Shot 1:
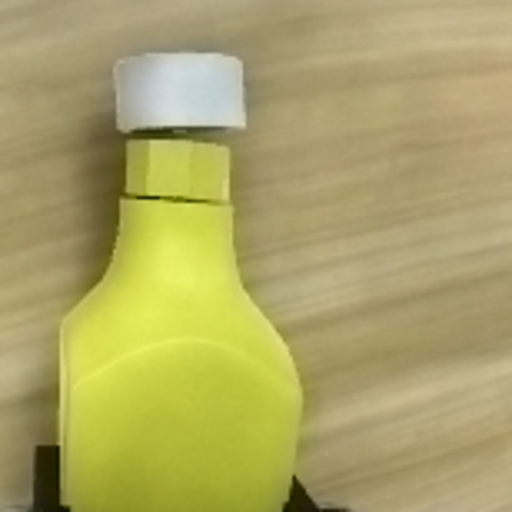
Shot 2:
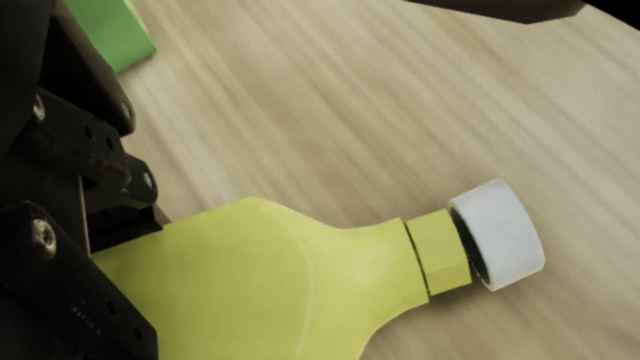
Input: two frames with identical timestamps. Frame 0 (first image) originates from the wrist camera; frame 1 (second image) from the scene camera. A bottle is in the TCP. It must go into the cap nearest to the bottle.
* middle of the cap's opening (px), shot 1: (181, 128)
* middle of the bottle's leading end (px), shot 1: (180, 144)
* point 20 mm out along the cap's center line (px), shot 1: (186, 221)
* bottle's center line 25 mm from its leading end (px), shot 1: (175, 262)
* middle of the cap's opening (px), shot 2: (470, 245)
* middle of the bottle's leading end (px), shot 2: (456, 245)
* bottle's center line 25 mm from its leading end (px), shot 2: (368, 275)
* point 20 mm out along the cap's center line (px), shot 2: (402, 277)
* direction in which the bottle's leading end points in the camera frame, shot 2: [0.95, -0.32, -0.02]
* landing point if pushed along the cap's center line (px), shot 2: (468, 239)
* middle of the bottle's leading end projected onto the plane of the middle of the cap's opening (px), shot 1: (179, 128)

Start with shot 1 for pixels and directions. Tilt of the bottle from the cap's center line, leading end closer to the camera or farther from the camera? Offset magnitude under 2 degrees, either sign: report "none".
farther

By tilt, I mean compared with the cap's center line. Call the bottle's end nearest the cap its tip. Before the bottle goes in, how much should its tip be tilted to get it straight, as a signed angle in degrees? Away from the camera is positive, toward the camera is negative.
-4°

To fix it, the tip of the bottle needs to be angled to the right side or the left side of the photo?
It needs to be angled to the left side.
